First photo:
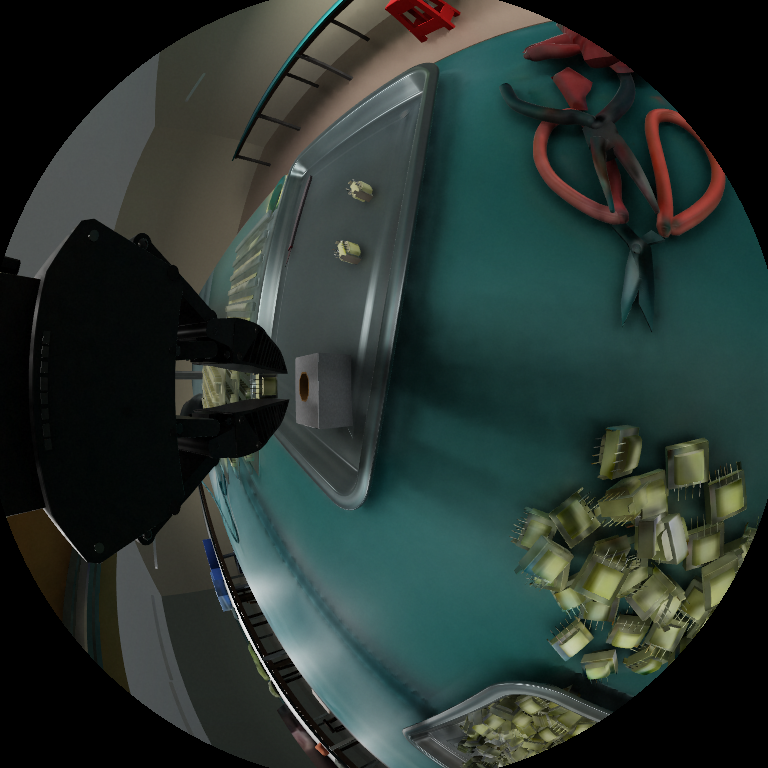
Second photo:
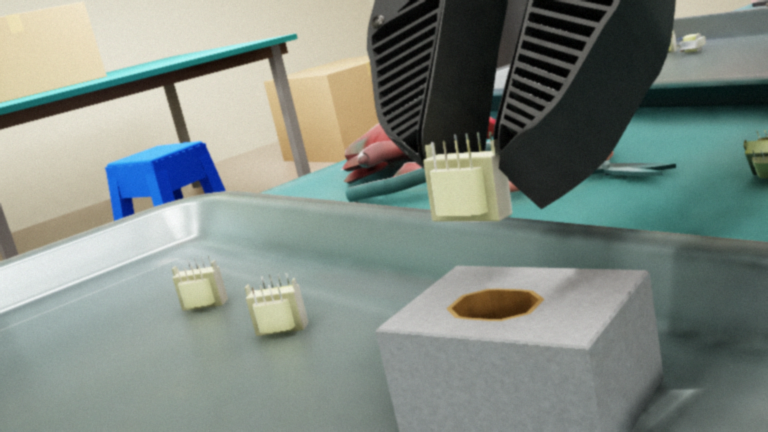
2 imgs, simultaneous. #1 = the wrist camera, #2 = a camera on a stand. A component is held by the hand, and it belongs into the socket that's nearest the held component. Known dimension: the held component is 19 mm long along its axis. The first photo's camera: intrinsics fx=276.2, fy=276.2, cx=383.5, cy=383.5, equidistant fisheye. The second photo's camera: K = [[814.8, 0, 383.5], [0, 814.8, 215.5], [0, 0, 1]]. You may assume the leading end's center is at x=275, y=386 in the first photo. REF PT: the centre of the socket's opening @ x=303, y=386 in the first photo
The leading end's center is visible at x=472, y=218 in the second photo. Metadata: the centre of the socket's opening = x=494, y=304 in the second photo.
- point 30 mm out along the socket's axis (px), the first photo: x=265, y=387
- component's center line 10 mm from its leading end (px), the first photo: x=263, y=386
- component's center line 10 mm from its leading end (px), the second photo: x=466, y=175
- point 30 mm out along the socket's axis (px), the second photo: x=470, y=181
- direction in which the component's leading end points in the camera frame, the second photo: [0.15, 0.97, 0.19]
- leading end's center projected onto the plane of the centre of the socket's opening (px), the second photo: x=489, y=306
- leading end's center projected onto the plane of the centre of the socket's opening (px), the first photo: x=303, y=385
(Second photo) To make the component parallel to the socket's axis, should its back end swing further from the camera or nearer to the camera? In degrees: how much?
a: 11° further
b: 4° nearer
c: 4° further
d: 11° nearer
b
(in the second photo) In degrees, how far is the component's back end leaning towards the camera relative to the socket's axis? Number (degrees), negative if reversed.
-4
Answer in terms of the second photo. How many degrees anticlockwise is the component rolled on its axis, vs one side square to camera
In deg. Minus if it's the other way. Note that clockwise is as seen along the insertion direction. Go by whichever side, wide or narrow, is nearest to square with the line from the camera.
-31
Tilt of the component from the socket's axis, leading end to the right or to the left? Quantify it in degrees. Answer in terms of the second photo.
3° left
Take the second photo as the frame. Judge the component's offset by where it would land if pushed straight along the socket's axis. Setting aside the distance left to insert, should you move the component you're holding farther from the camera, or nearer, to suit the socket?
Farther
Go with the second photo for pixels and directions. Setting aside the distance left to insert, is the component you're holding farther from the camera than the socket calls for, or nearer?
Nearer
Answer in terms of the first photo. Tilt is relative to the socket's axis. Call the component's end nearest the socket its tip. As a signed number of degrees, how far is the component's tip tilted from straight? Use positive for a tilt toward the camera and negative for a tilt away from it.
-6°
